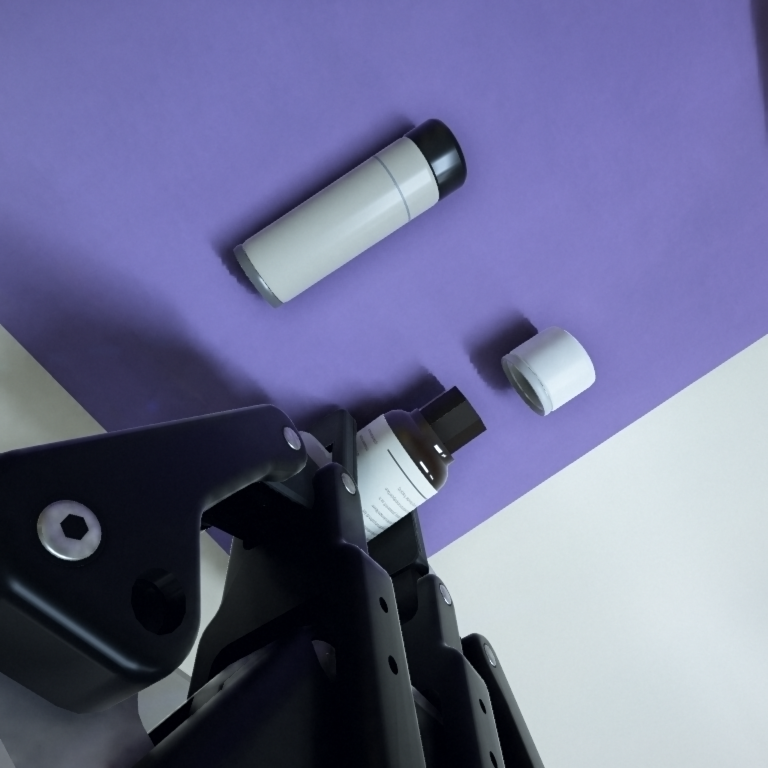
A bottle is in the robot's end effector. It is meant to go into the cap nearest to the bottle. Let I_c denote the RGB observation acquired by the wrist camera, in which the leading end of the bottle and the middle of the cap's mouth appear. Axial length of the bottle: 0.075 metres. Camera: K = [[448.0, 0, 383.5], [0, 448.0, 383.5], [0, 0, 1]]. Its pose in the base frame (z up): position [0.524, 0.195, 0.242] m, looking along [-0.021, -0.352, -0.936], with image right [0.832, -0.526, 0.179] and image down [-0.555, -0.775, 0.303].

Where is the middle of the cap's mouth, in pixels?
(522, 386)
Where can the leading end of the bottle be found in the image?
(469, 406)
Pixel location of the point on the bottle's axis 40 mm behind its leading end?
(360, 484)
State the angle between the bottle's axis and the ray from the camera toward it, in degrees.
84°
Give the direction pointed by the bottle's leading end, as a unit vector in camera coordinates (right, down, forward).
[0.81, -0.58, -0.03]
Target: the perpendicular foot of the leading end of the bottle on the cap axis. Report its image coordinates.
(475, 417)
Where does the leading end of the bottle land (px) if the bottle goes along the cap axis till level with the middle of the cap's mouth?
(516, 375)
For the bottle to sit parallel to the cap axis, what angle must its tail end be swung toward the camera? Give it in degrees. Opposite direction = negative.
1
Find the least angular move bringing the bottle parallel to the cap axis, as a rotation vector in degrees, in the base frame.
[0, 0, -2]
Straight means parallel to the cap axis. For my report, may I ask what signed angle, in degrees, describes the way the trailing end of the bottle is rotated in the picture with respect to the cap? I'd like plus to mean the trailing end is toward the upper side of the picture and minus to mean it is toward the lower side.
-2°
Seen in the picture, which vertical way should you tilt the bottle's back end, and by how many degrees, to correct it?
Up, 2°
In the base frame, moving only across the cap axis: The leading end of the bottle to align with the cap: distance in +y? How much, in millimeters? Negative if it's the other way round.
-4.6
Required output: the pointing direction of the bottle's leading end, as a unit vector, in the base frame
[1.00, 0.04, -0.01]
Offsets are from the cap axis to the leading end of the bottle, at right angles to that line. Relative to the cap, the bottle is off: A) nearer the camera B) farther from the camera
A
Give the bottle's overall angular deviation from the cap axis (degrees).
2°
